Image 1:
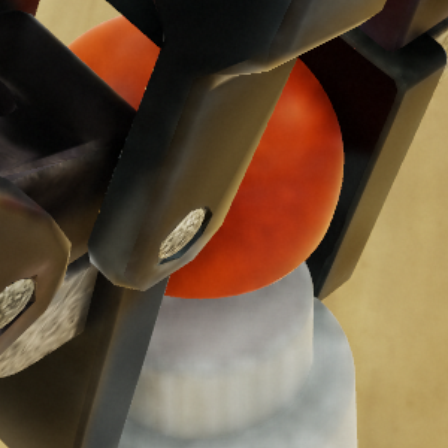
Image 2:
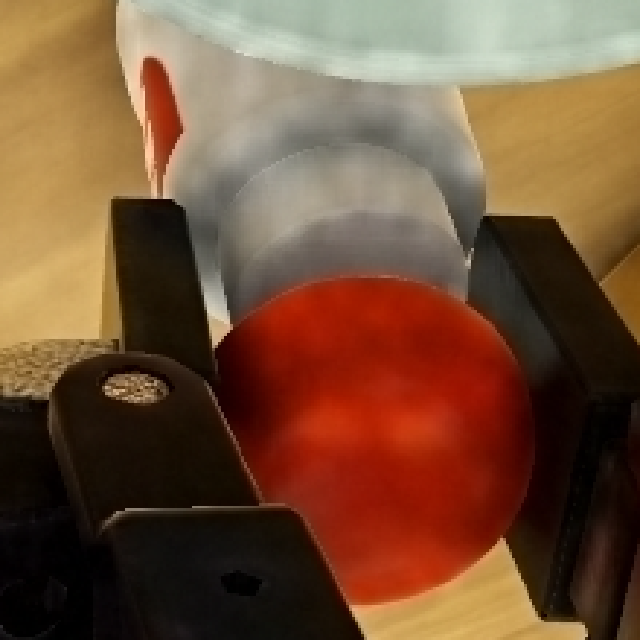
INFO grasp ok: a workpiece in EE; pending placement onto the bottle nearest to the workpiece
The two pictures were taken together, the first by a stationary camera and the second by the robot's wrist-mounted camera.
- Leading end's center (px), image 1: (179, 172)
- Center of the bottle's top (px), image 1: (200, 285)
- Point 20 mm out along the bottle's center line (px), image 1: (192, 129)
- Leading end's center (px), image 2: (352, 426)
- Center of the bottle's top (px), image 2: (350, 306)
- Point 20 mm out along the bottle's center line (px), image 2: (395, 466)
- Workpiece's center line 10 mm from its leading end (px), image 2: (372, 487)
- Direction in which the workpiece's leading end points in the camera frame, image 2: [0.01, -0.45, 0.89]
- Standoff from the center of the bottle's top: 11.8 mm
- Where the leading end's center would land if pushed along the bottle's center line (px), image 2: (328, 335)
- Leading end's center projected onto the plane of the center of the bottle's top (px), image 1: (184, 260)

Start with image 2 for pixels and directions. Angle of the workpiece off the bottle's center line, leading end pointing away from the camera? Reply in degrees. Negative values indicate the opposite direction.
+15.4

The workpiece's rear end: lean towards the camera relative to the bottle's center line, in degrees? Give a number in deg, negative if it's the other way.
+15.4

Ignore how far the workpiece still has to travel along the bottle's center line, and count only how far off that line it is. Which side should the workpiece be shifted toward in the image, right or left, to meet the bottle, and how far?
Right, 2.6 mm

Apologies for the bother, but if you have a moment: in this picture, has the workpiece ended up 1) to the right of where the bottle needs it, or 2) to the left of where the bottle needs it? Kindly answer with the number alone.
2

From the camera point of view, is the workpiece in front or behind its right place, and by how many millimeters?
Behind, 2.9 mm

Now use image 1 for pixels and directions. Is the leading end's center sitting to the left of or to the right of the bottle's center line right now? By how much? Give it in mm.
Left, 1.5 mm

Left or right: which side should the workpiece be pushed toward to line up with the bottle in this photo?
right

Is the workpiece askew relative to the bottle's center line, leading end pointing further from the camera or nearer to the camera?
Further
